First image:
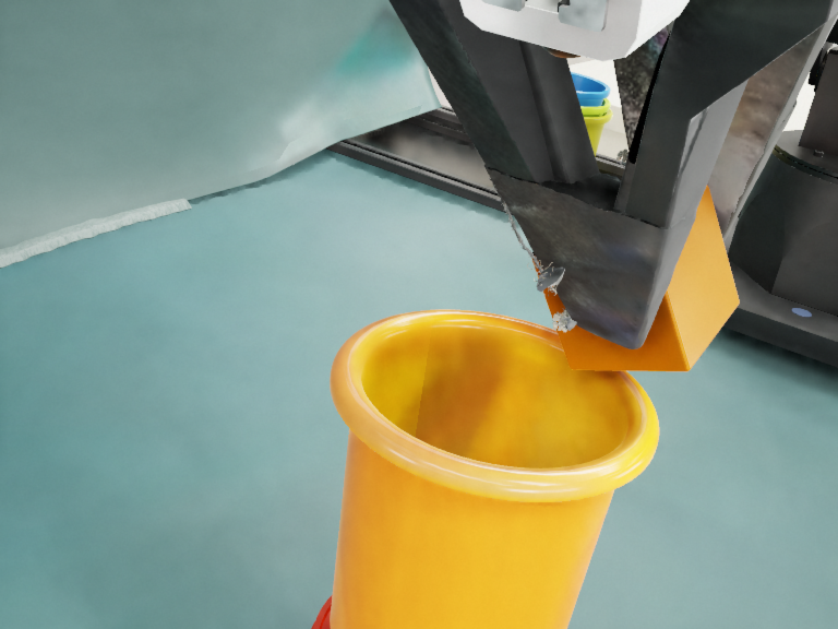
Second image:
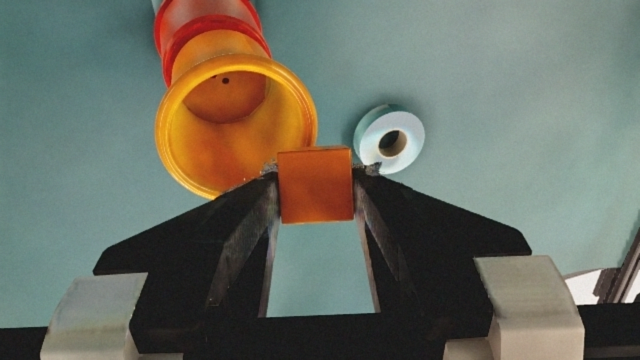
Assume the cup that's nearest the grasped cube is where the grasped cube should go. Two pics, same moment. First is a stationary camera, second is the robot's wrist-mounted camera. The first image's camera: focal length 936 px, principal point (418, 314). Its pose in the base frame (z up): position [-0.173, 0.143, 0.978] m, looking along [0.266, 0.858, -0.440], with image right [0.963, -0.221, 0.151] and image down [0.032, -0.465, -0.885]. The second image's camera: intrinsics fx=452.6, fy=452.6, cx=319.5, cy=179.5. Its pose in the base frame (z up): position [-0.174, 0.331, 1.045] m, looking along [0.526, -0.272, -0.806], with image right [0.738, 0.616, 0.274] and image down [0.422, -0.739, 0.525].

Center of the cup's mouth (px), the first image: (496, 380)
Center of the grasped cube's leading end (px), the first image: (655, 337)
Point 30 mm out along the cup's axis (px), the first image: (529, 226)
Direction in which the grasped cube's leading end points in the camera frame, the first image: [0.35, 0.87, 0.34]
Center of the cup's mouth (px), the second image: (241, 136)
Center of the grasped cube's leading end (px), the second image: (315, 178)
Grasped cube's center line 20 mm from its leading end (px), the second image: (315, 185)
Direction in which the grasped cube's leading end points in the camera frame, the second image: [-0.01, -0.12, 0.99]
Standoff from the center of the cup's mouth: 8 mm
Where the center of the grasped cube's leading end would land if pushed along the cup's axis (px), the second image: (310, 167)
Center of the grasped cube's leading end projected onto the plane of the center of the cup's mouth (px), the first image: (644, 374)
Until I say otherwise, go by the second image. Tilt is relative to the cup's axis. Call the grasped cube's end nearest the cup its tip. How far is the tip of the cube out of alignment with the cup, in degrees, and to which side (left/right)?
5.6 degrees, right
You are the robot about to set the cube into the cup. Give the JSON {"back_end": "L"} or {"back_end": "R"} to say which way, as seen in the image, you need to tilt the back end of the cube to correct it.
{"back_end": "R"}
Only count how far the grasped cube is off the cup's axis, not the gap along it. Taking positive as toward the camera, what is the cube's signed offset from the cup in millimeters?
-24 mm
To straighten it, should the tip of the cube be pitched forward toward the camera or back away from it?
The tip should be pitched forward toward the camera.
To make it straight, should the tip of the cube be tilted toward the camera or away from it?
The tip should be tilted 29.2° toward the camera.
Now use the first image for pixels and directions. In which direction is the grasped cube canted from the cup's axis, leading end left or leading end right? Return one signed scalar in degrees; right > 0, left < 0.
29.5
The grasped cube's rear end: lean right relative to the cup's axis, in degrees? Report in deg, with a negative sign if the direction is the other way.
-29.5
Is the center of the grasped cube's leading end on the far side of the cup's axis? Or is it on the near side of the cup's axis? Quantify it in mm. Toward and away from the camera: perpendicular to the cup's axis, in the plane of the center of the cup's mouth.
Far side, 18 mm
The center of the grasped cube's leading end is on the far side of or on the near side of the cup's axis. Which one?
Far side
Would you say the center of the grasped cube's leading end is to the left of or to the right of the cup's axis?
Right
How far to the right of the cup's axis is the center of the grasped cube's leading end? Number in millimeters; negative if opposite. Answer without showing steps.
26
